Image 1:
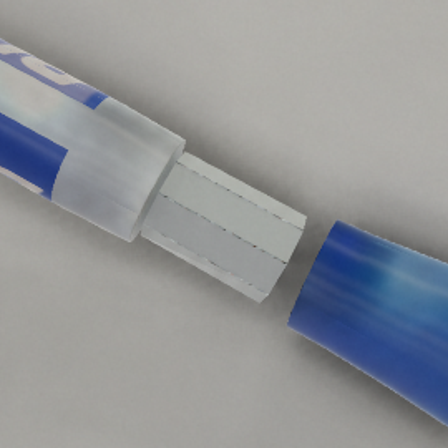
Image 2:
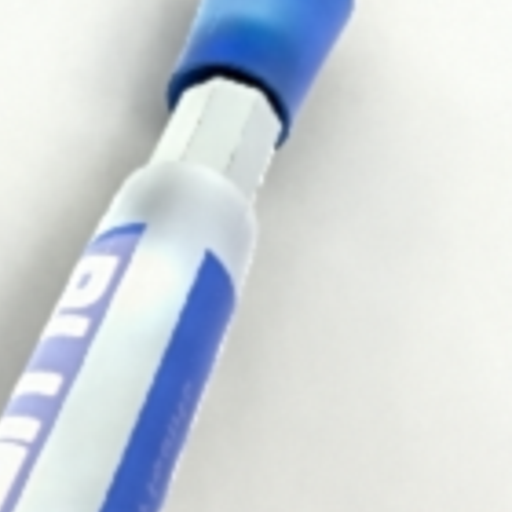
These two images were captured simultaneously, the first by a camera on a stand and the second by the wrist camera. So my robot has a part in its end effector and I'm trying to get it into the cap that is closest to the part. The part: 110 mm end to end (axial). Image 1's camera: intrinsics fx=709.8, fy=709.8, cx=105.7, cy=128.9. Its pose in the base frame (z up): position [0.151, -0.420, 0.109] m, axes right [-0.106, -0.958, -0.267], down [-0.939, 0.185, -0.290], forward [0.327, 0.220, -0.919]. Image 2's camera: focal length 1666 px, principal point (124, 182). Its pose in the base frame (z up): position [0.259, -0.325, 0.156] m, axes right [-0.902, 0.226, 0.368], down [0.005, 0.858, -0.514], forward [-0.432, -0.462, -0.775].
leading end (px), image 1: (283, 259)
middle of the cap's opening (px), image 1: (312, 272)
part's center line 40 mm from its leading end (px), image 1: (28, 119)
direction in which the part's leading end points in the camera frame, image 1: [0.86, 0.47, -0.20]
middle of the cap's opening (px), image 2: (227, 110)
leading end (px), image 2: (228, 124)
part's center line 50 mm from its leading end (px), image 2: (100, 415)
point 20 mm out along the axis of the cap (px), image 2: (173, 229)
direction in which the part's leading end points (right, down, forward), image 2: [0.29, -0.58, 0.76]
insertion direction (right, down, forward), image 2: [0.35, -0.70, 0.62]
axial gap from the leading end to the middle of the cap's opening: 3.9 mm
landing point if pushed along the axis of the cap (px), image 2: (238, 102)
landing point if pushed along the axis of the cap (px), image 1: (311, 273)
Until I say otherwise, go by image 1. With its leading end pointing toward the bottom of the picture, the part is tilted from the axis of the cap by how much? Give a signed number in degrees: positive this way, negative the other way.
2
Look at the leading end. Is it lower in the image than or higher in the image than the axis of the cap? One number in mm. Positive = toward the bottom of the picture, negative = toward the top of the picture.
0.2
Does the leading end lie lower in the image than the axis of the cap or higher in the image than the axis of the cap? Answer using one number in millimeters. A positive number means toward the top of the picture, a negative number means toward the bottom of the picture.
-0.2
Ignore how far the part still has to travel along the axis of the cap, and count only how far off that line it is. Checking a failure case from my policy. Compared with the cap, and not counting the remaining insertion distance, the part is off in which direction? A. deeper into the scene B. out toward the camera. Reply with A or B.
B
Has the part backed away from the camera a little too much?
No
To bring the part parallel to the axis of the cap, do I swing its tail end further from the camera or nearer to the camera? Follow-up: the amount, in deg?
further, 11°
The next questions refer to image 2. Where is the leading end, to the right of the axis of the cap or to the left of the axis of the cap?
right
